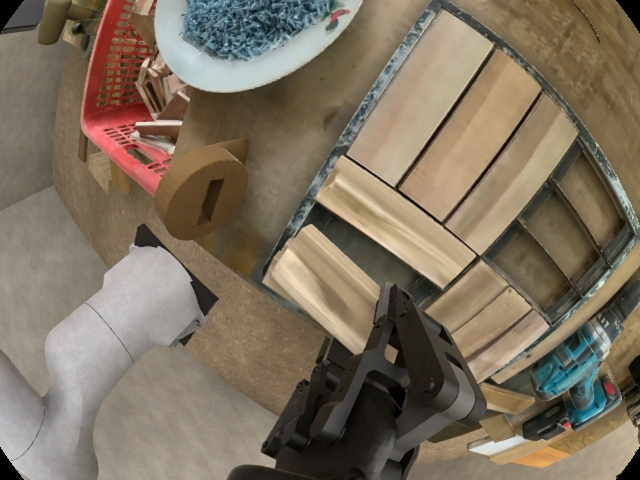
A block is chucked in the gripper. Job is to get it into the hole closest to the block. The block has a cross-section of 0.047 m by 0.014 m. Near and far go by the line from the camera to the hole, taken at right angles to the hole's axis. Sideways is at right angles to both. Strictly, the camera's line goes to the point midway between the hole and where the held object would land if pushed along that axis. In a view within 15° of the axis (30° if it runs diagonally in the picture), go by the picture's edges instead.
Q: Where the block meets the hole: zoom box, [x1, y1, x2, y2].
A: [90, 90, 420, 420]
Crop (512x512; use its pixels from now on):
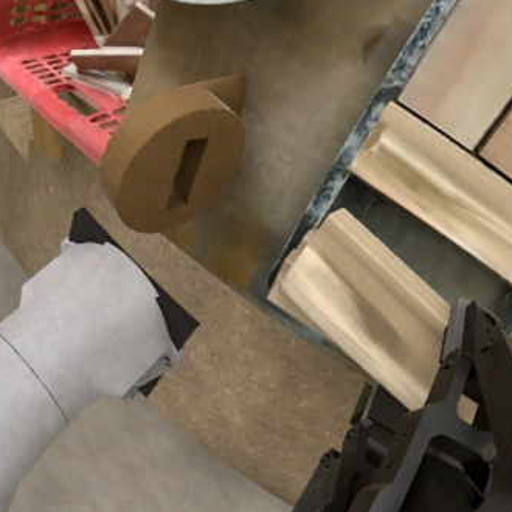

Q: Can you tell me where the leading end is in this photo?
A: [309, 248]

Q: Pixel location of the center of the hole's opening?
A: [185, 175]

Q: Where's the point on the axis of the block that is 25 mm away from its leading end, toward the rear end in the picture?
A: [350, 287]

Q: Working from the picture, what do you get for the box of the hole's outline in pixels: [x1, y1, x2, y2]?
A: [164, 137, 209, 211]

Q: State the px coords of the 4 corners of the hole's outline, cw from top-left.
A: [186, 140], [209, 137], [186, 205], [164, 211]

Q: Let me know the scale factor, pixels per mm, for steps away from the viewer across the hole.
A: 1.0

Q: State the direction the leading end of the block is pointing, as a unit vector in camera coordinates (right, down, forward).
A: [-0.72, -0.67, 0.15]

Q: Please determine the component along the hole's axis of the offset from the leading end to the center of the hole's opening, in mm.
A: 84 mm

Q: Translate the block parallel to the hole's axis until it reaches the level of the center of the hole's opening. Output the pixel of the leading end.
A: [199, 138]

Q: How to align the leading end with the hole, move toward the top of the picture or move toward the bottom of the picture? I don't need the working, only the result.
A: Down

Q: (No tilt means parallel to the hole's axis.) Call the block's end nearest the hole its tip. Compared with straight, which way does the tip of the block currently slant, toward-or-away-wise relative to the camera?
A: Toward the camera

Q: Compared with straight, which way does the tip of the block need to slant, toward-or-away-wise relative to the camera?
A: Away from the camera

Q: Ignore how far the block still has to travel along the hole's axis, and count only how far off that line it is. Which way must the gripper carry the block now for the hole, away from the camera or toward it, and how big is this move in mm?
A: Away from the camera, 16 mm.

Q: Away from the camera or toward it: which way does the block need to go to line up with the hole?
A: away
